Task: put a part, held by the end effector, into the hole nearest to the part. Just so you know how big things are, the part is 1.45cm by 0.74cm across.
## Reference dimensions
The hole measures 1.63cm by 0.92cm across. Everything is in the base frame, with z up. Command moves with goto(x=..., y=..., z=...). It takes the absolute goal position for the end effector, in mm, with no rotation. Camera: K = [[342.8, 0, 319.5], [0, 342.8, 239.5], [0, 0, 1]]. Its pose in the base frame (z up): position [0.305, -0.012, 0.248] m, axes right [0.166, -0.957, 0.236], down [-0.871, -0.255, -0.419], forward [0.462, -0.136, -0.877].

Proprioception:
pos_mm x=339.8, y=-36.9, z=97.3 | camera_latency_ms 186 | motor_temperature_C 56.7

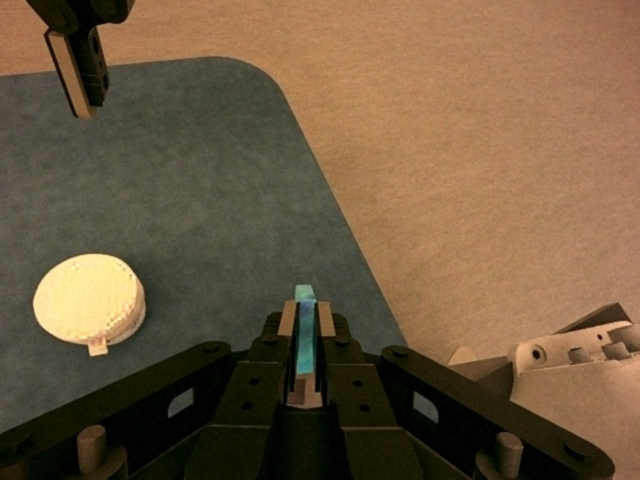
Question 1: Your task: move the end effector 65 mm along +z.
goto(x=339.8, y=-36.9, z=162.3)
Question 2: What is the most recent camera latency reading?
186 ms
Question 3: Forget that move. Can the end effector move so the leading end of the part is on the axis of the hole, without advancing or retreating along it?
goto(x=335.8, y=-34.9, z=100.1)
